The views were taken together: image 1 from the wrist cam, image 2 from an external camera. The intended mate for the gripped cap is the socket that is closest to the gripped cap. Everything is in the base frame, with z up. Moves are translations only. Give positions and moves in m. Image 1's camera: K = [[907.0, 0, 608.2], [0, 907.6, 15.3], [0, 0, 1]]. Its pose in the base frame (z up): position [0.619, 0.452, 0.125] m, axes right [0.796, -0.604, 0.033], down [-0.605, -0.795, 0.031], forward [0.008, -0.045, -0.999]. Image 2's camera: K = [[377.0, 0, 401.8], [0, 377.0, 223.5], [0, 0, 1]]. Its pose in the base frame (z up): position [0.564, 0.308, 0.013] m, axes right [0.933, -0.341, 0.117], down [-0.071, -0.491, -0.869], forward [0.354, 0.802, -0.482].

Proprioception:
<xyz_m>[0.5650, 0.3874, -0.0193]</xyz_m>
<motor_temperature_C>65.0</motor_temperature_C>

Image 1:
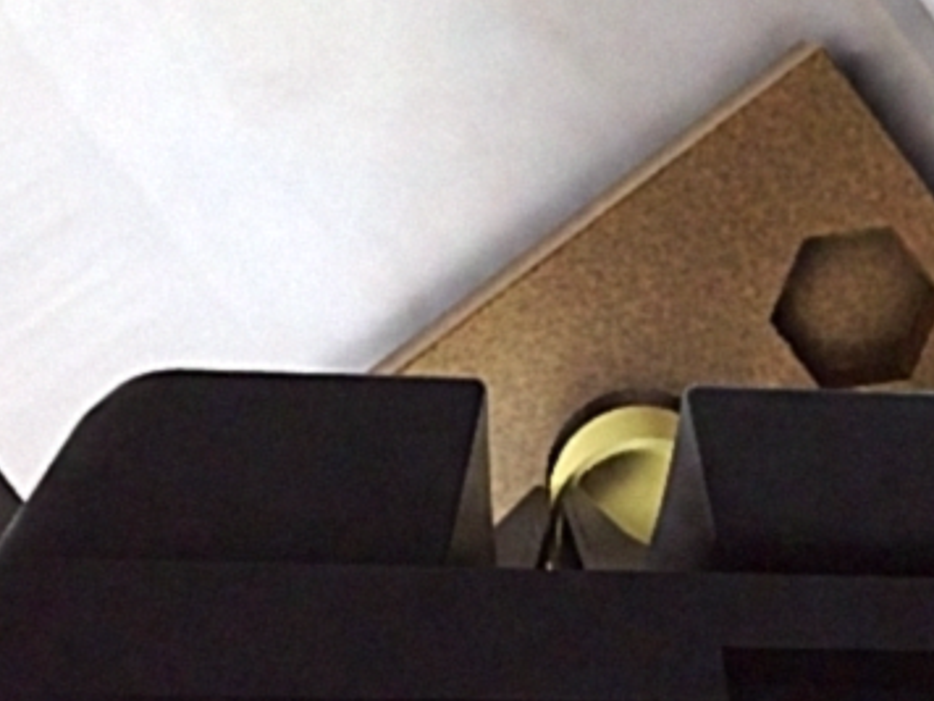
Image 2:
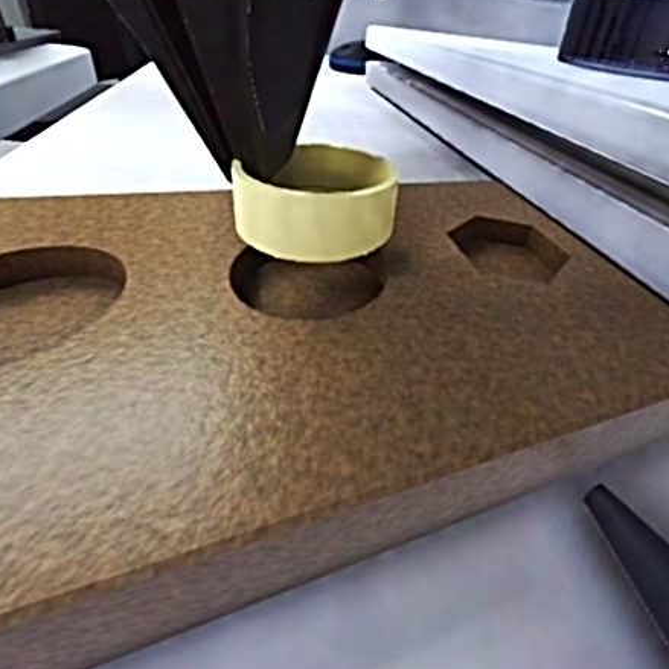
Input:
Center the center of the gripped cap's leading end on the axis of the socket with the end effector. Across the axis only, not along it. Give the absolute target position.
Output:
[0.5637, 0.3856, -0.0193]

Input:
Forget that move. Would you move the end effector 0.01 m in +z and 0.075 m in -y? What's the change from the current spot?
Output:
[0.0000, -0.0750, 0.0100]
